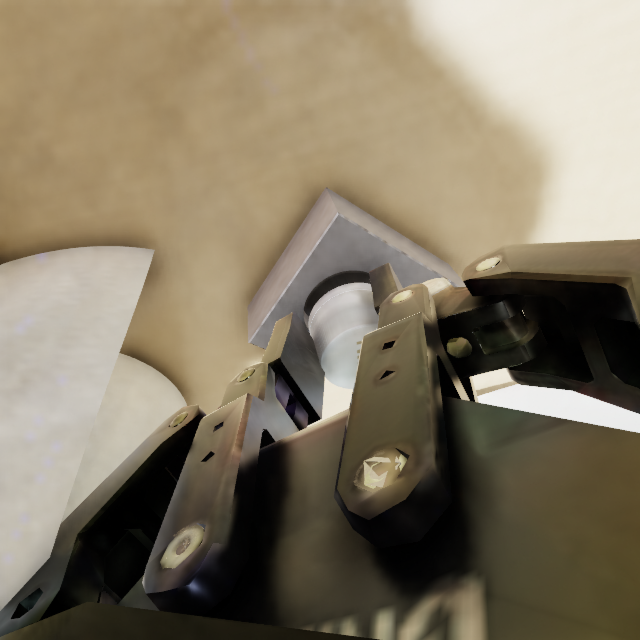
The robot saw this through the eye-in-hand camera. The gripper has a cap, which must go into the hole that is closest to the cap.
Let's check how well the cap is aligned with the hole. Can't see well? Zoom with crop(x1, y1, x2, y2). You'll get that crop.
crop(270, 230, 430, 390)
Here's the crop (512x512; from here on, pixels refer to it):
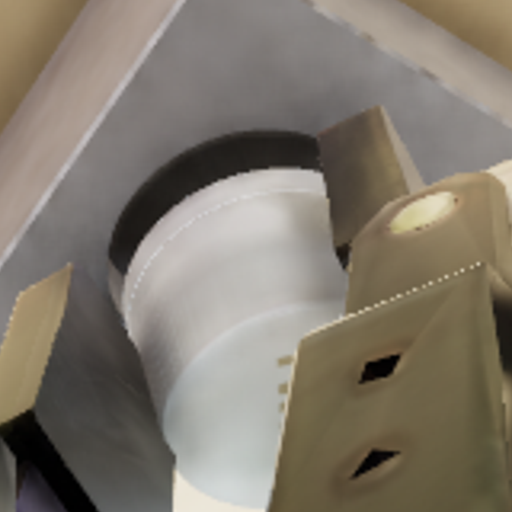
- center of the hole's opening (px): (246, 253)
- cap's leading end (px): (259, 284)
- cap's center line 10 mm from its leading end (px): (278, 340)
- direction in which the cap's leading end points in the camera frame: [-0.15, -0.61, 0.78]
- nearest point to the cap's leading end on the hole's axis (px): (255, 278)
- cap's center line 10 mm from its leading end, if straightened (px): (278, 337)
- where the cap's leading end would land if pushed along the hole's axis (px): (250, 259)

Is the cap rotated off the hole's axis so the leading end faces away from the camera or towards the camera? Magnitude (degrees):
3 degrees towards

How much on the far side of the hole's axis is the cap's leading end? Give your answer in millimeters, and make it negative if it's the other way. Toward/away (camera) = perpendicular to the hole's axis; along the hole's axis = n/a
+1.1

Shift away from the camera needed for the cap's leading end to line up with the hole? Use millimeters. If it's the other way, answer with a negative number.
-1.1
